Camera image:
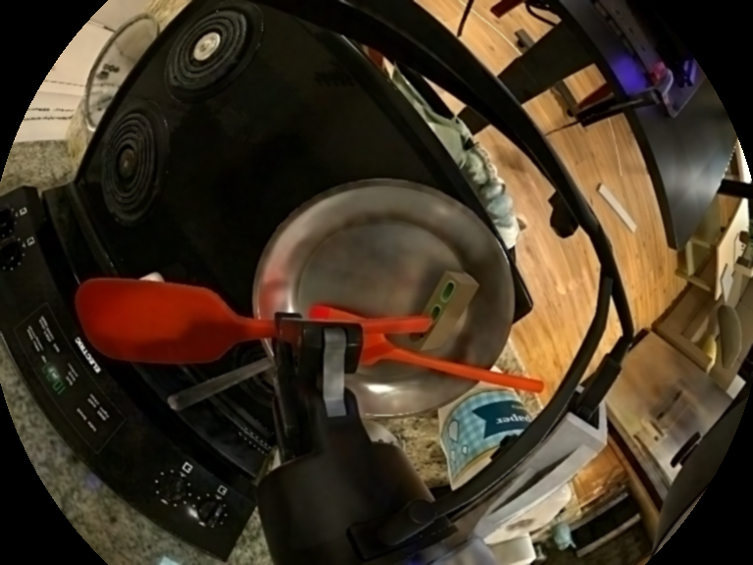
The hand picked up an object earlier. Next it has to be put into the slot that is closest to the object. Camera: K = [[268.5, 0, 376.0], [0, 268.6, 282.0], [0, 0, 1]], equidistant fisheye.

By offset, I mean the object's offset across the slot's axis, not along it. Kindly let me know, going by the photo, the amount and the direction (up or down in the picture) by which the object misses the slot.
Down, 9 mm
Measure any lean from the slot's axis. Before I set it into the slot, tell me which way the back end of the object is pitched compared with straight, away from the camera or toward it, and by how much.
Away from the camera by 4°
